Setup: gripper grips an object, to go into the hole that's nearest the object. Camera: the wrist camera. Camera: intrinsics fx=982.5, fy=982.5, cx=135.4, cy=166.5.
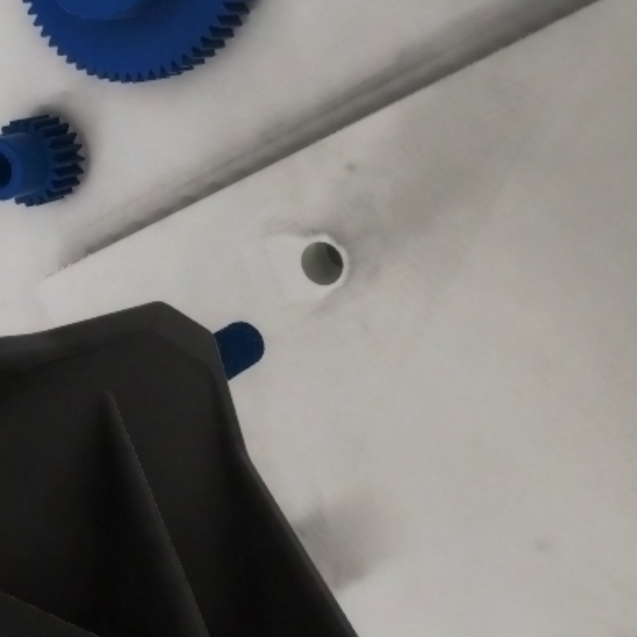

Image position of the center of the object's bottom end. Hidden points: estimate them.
(244, 342)

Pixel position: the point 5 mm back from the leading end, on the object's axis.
(230, 351)

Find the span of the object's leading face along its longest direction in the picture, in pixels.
47 px

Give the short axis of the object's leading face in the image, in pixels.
38 px

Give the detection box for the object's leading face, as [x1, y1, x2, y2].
[225, 320, 264, 364]

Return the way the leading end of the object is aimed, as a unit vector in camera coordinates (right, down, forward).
[0.57, -0.14, 0.81]

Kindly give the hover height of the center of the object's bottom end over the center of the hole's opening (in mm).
32 mm

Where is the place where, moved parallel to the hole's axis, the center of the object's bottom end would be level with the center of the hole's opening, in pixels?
(314, 296)

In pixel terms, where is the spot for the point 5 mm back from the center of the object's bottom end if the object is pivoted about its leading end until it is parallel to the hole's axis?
(231, 351)

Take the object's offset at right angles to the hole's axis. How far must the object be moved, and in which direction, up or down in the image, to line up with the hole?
7 mm up

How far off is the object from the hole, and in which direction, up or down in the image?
7 mm down

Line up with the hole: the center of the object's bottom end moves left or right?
Right

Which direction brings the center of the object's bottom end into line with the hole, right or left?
Right
